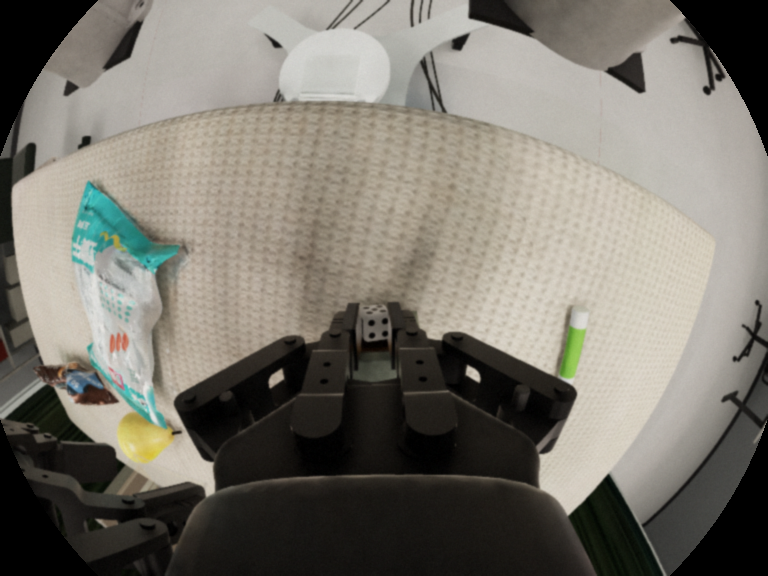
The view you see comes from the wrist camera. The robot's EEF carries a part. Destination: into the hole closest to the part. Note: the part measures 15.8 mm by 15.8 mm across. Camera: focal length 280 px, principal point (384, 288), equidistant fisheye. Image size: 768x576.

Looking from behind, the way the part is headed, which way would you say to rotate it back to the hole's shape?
Clockwise.
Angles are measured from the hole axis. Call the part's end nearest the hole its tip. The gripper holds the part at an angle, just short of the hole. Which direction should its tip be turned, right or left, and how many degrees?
Right, 4 degrees
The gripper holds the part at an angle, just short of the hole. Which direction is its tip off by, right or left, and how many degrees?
Left, 4 degrees
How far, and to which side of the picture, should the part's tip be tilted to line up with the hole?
4° to the right
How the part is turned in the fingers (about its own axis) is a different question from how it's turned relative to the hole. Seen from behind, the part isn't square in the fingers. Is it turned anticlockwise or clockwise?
anticlockwise
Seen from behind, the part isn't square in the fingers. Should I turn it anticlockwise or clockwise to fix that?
clockwise
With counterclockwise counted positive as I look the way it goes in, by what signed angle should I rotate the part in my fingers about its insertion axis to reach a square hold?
-14°
